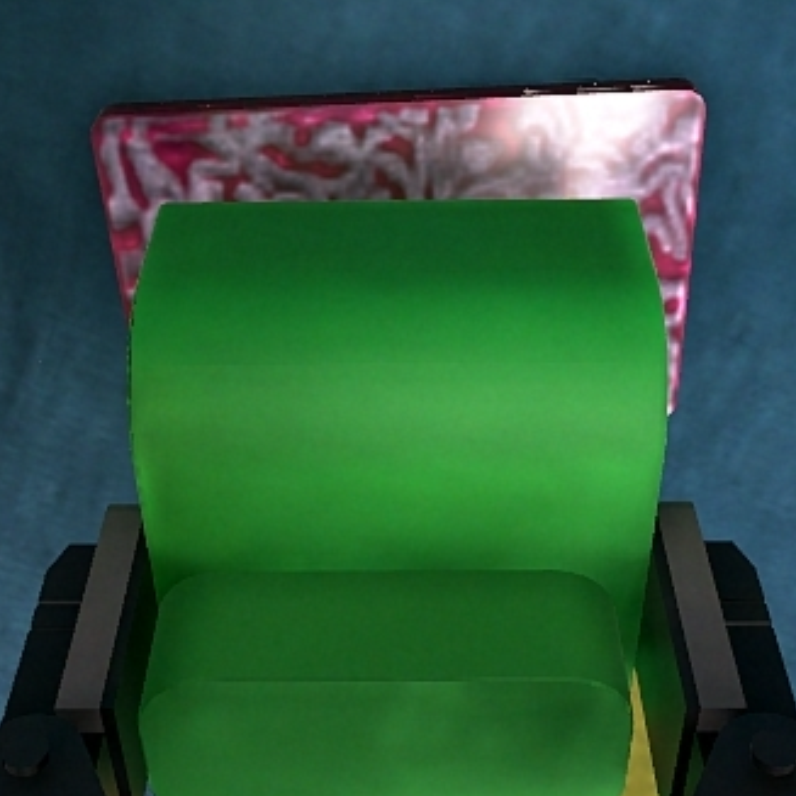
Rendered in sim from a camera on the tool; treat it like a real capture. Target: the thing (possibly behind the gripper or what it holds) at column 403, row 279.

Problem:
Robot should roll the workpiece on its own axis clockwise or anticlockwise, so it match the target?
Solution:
anticlockwise
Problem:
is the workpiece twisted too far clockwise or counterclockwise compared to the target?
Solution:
clockwise
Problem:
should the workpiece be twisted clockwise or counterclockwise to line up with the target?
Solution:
counterclockwise
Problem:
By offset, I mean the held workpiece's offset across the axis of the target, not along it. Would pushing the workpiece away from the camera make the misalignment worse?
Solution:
Yes
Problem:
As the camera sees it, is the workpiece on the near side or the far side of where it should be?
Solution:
the far side
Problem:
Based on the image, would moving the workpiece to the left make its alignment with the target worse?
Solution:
Yes
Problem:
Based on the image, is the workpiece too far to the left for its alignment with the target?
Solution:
Yes
